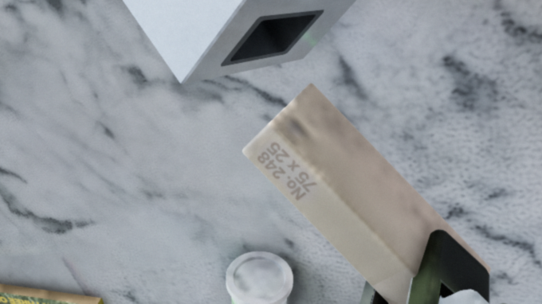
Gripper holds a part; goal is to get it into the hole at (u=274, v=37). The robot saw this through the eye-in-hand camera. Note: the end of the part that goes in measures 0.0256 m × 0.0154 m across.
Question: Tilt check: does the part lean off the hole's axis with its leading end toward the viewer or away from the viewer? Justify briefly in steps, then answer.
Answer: If it were straight, the part would be seen about 76° from end-on
It's seen about 90° from end-on
Its rear end leans 90 - 76 = 14° away from the viewer, so its leading end points toward the viewer
Final answer: Toward

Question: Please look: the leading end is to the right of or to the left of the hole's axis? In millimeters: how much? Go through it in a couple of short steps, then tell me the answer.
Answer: Leading end at [276, 115], hole at [274, 37]
Gap along the axis ≈ 19.0 mm
Pushed straight in, it lands at [238, 63]
Its miss has a component of 44.3 px to the left
Scale that way ≈ 3.52 px/mm
Offset = 44.3 / 3.52 = 12.6 mm
Final answer: 12.6 mm left

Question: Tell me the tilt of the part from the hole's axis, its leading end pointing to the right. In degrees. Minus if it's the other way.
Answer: -8

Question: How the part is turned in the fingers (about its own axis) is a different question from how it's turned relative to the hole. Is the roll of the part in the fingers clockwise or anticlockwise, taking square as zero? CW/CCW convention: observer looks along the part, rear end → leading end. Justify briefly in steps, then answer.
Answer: Across its leading end, its midline runs from [262, 129] to [291, 101]
Square in the fingers, that would run from [261, 130] to [293, 99]
So it's rolled about 8° anticlockwise
Final answer: Anticlockwise

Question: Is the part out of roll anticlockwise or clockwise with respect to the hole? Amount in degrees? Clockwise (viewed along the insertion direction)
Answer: 7° anticlockwise

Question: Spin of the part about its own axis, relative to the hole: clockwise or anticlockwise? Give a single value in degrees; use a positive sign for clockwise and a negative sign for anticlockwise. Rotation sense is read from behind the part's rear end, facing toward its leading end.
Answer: -7

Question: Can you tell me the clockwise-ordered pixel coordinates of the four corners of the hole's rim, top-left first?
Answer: [261, 20], [317, 14], [284, 51], [228, 61]

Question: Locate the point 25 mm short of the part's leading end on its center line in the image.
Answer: [339, 179]

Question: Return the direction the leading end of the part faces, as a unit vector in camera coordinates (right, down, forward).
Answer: [-0.70, -0.71, 0.01]

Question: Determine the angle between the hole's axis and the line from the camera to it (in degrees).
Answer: 70

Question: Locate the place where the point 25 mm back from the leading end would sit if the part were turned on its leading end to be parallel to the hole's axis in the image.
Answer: [330, 188]

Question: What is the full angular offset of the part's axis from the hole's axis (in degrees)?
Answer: 16
